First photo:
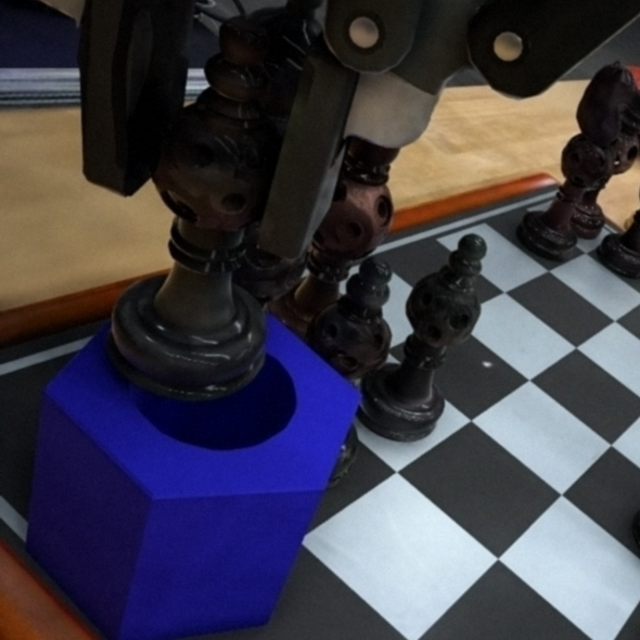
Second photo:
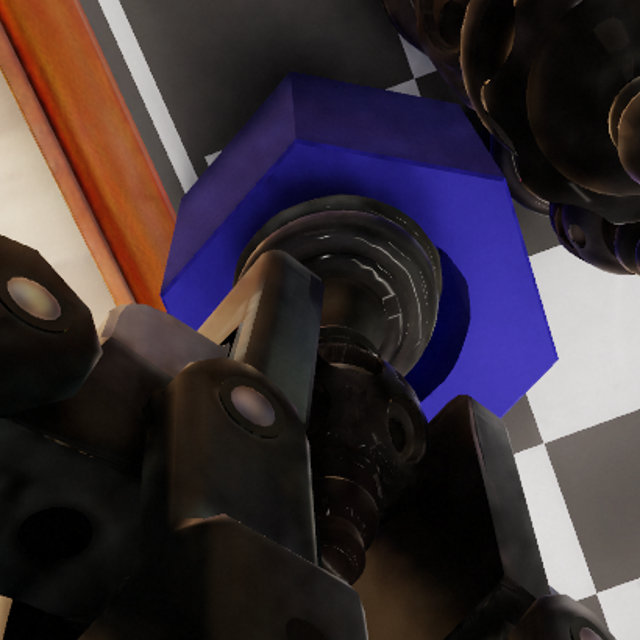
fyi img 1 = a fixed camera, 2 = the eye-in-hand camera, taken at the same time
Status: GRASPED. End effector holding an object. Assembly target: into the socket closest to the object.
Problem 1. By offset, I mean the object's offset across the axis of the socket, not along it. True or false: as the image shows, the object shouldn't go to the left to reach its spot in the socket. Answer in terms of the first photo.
True

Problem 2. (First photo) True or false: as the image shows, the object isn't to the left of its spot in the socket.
False

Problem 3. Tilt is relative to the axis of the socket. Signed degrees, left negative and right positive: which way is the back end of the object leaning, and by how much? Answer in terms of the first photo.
-3°

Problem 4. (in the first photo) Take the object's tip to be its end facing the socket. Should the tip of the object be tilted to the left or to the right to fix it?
The tip should be tilted to the left.

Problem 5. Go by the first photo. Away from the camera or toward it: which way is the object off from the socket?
away

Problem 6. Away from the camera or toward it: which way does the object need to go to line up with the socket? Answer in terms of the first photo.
toward

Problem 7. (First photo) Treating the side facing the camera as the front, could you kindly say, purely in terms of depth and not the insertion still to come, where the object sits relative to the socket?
Behind it

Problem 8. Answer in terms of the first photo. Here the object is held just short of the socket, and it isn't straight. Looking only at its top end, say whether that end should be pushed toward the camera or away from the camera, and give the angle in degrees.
Away from the camera, 3°

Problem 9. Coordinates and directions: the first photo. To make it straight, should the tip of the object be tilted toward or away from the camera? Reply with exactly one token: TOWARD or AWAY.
TOWARD

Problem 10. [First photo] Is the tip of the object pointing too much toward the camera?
No
